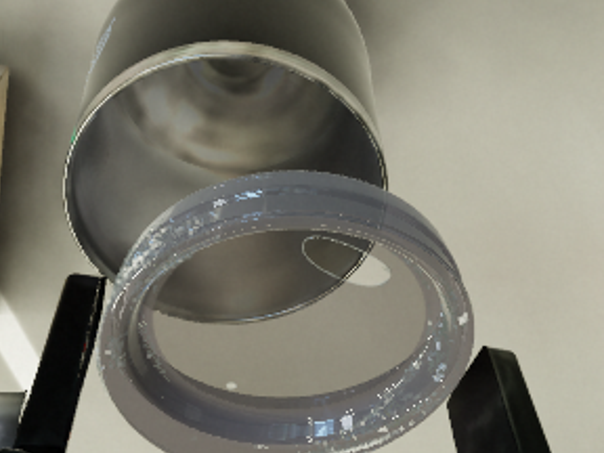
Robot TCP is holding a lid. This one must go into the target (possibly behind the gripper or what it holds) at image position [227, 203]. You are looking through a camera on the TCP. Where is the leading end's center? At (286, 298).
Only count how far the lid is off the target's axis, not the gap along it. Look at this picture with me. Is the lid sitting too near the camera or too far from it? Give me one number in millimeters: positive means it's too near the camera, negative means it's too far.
-9.0 mm

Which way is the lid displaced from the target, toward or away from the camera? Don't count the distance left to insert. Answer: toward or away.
away

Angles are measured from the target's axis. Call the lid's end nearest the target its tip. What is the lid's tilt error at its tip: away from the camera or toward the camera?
The tip is off by 6.0° toward the camera.

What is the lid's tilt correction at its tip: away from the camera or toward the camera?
The tip needs 6.0° away from the camera.
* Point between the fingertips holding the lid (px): (288, 303)
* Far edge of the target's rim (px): (231, 321)
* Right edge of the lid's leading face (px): (452, 296)
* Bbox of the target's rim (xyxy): [70, 59, 383, 318]
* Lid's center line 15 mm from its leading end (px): (289, 354)
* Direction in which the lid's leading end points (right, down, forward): [-0.04, -0.57, 0.82]
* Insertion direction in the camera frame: [-0.05, -0.48, 0.88]
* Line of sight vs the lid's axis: 47.6°
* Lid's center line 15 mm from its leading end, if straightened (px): (290, 349)
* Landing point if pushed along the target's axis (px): (282, 232)
